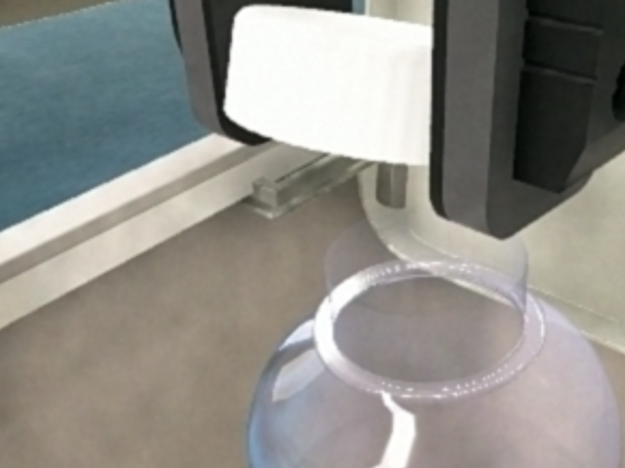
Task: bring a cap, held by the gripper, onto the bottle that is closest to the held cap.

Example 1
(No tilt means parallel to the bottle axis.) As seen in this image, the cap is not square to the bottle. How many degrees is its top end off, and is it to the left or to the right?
13 degrees, to the right
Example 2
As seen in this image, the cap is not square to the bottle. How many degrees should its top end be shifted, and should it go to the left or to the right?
13 degrees, to the left
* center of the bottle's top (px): [427, 318]
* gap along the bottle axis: 28 mm
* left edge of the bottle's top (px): [311, 325]
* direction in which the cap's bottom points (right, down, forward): [-0.15, 0.92, 0.36]
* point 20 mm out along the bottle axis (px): [421, 183]
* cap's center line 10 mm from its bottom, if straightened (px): [360, 40]
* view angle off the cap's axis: 79 degrees
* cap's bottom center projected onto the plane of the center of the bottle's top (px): [384, 327]
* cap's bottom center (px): [367, 129]
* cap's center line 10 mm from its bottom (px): [381, 36]
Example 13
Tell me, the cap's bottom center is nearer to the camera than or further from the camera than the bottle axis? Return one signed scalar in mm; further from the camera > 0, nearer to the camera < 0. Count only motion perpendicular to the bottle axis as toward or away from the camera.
-2
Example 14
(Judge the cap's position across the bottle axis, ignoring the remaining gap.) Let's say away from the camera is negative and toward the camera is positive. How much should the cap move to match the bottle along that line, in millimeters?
-2 mm
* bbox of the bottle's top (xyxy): [311, 254, 546, 397]
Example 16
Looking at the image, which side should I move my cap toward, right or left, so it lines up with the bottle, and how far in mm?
Right, 6 mm
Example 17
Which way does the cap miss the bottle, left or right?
left
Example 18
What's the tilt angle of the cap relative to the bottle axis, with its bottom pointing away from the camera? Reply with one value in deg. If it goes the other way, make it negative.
-14
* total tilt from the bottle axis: 19 degrees
